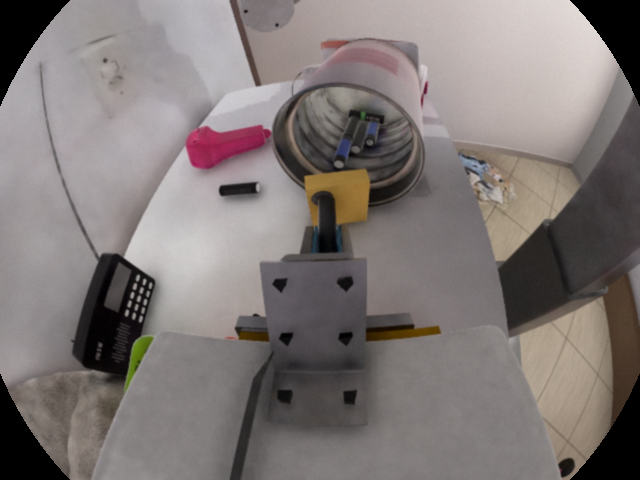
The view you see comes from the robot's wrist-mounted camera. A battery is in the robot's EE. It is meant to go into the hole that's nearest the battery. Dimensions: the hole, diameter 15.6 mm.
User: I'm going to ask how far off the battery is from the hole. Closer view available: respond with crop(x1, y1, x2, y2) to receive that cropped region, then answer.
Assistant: crop(280, 180, 380, 280)
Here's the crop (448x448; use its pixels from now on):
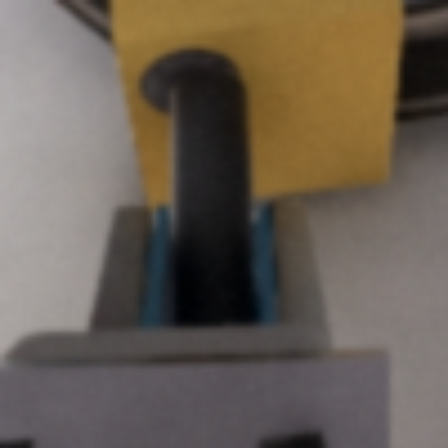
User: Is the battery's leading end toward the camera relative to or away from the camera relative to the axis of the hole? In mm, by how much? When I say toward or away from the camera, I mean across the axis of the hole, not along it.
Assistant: away, 0.4 mm
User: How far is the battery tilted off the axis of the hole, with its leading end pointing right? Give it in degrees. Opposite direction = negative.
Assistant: 5
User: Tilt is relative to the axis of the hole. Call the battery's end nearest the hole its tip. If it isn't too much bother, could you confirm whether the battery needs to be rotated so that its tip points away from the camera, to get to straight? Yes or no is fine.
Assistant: Yes
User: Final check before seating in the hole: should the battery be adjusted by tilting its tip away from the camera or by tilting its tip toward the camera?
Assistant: It should be adjusted by tilting its tip 7° away from the camera.
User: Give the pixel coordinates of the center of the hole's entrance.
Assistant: (190, 83)
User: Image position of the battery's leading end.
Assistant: (209, 85)
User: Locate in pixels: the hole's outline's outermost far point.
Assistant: (194, 111)
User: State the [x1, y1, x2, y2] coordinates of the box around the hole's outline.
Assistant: [148, 54, 232, 111]
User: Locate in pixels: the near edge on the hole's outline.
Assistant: (186, 54)
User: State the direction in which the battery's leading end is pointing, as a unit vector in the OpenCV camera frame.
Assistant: [-0.01, -0.91, 0.42]
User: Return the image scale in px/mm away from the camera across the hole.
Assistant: 3.6
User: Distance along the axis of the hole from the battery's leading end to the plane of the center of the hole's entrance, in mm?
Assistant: 0.6 mm
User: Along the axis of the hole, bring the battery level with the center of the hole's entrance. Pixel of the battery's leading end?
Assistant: (209, 83)
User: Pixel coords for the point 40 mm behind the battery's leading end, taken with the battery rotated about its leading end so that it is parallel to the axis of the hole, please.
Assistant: (234, 269)
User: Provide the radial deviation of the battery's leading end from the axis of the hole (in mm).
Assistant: 3.5 mm
